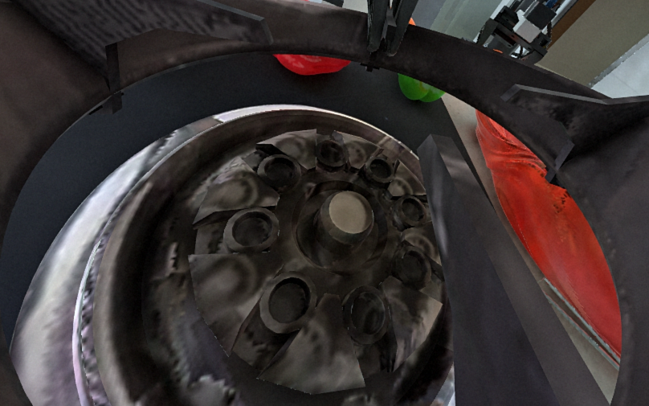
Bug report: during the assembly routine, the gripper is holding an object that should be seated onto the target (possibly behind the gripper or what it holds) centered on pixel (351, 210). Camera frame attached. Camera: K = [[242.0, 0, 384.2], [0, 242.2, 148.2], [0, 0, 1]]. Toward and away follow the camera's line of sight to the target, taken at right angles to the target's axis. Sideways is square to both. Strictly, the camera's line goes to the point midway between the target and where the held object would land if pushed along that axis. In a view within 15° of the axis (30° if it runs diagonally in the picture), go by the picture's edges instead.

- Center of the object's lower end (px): [374, 155]
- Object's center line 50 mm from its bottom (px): [407, 53]
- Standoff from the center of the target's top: 39.4 mm
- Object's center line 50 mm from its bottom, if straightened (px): [430, 69]
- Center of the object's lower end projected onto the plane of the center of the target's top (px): [348, 196]

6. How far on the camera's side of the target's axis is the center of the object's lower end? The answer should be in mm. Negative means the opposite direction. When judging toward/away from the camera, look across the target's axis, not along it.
-6.8

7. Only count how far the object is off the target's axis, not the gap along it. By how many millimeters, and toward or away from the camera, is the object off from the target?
6.8 mm away from the camera.

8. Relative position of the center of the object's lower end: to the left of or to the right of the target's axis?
Left

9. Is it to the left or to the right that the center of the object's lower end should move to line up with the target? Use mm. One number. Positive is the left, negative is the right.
-6.6

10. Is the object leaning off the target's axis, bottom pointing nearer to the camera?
Yes

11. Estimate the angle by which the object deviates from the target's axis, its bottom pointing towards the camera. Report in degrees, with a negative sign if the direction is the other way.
4

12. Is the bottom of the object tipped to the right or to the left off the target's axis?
Right

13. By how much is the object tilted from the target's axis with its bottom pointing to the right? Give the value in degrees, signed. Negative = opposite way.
12
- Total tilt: 13 degrees
